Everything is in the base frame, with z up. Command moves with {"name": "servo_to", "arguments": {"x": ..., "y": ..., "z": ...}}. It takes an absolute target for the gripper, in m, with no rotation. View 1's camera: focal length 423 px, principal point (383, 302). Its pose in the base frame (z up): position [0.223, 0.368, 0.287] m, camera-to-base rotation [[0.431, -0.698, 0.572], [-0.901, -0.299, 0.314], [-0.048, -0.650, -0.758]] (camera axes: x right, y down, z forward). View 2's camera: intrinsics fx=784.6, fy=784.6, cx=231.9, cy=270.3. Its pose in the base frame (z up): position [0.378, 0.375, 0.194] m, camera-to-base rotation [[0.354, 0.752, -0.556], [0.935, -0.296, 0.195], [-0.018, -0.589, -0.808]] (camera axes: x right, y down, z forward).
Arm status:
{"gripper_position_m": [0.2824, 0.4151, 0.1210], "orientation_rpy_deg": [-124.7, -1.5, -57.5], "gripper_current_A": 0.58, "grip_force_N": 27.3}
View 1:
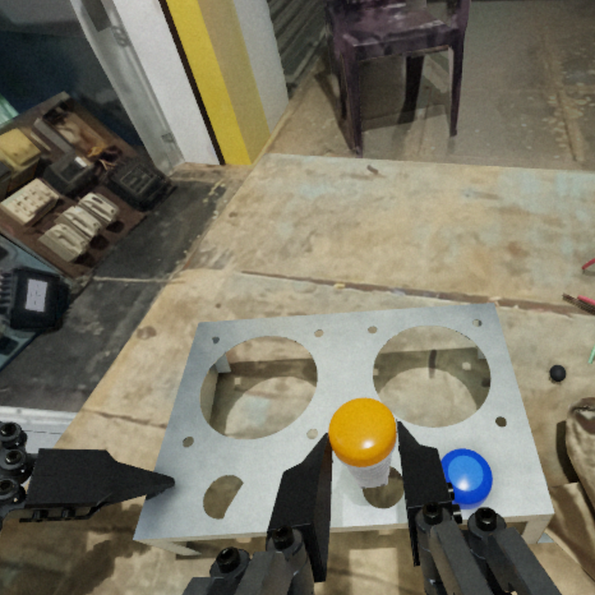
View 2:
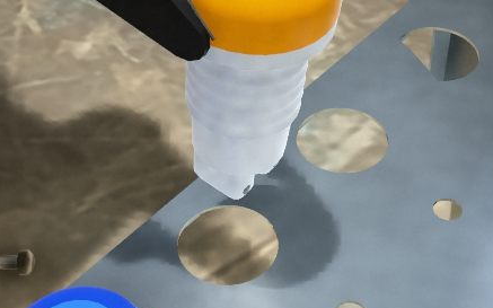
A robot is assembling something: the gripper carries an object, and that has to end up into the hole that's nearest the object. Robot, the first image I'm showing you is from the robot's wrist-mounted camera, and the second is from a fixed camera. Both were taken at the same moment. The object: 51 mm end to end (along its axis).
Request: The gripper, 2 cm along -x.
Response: {"name": "servo_to", "arguments": {"x": 0.2624, "y": 0.4151, "z": 0.1210}}
